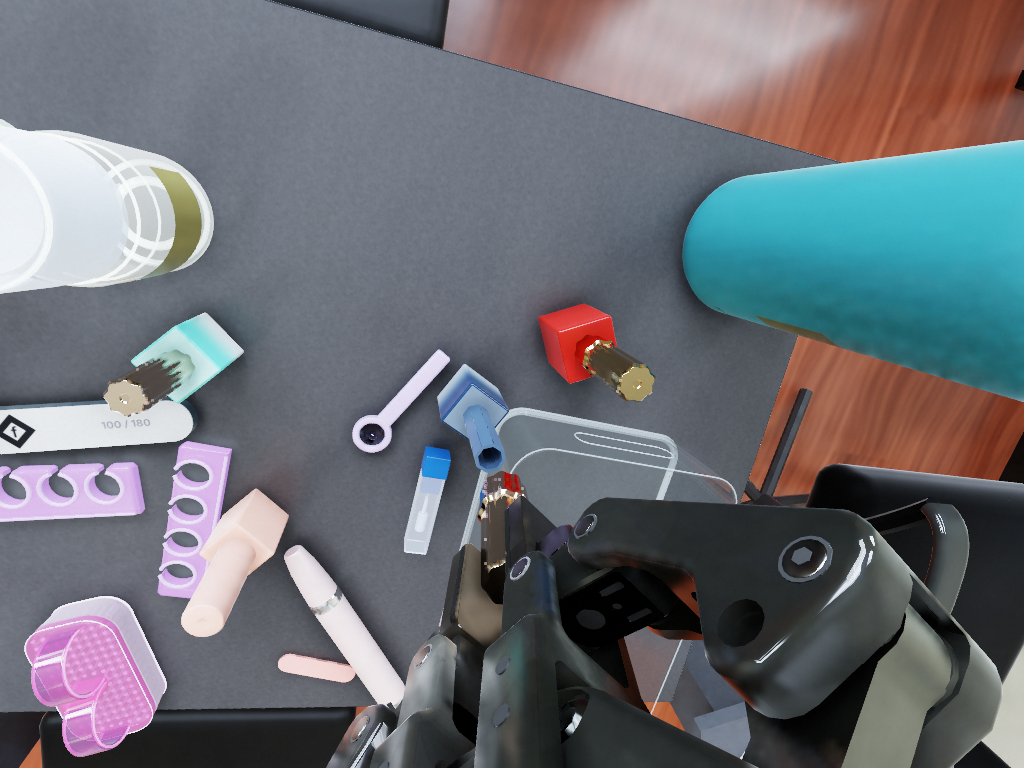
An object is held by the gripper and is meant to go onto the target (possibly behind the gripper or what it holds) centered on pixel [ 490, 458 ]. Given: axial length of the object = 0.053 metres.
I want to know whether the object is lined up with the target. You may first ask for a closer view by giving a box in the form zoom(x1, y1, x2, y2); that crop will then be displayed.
zoom(430, 410, 540, 520)
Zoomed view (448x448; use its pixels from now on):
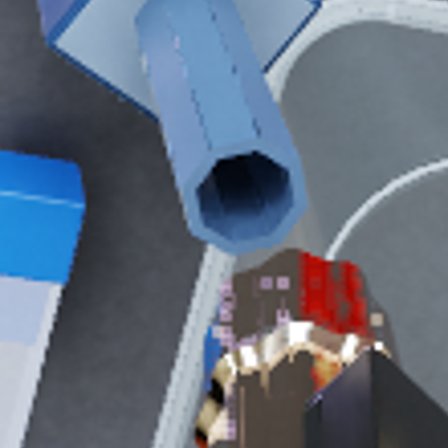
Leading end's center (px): [297, 334]
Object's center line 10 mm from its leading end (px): [303, 388]
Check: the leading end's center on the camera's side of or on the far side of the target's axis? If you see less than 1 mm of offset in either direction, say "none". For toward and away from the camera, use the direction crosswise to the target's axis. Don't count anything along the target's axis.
none
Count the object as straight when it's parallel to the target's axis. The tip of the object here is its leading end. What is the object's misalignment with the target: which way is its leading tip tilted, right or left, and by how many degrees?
Right, 6 degrees
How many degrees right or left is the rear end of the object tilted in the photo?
6° left.
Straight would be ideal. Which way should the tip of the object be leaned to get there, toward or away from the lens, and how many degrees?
Toward the lens, 4°
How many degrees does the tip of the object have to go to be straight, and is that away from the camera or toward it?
4°, toward the camera
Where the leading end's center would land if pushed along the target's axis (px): [248, 194]
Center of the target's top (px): [245, 197]
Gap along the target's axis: 29.2 mm
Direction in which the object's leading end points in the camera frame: [-0.06, -0.27, 0.96]
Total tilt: 8°
